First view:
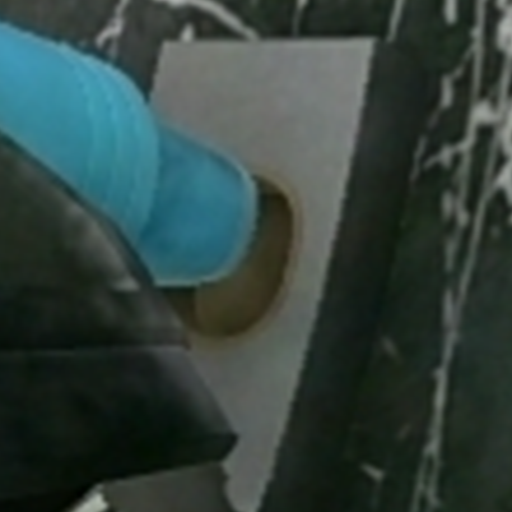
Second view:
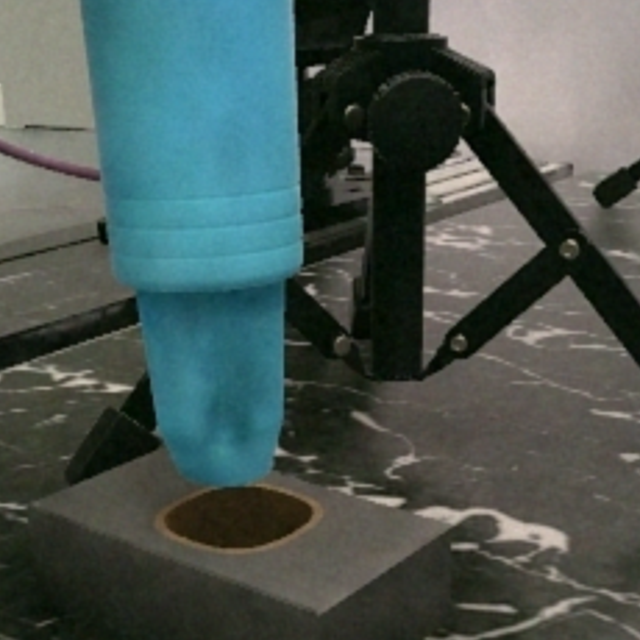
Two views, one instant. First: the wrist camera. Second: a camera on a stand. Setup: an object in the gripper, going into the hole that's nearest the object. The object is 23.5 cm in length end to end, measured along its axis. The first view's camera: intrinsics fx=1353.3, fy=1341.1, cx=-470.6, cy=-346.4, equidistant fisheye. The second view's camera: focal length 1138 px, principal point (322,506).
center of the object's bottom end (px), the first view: (216,223)
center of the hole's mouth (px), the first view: (215,254)
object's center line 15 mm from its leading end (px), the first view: (156,208)
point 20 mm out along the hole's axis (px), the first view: (142,229)
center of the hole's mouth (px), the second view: (239,515)
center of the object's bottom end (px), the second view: (225,473)
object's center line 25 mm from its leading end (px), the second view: (214,336)
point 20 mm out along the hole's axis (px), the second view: (234,415)
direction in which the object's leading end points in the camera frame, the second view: [0.04, 0.93, 0.37]
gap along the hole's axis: 11.7 mm
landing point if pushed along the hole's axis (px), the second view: (228,532)
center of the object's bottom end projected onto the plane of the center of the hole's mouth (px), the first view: (256,238)

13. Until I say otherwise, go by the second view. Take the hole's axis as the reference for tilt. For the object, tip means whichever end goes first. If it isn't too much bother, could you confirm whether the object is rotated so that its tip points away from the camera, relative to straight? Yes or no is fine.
No

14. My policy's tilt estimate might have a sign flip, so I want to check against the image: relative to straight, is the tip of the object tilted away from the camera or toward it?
The tip is tilted toward the camera.

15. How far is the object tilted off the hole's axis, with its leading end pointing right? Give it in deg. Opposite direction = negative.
2

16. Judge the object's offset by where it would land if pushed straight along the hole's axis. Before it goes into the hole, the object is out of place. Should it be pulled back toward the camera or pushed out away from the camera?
Pushed out

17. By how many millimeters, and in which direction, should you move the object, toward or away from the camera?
7.1 mm away from the camera
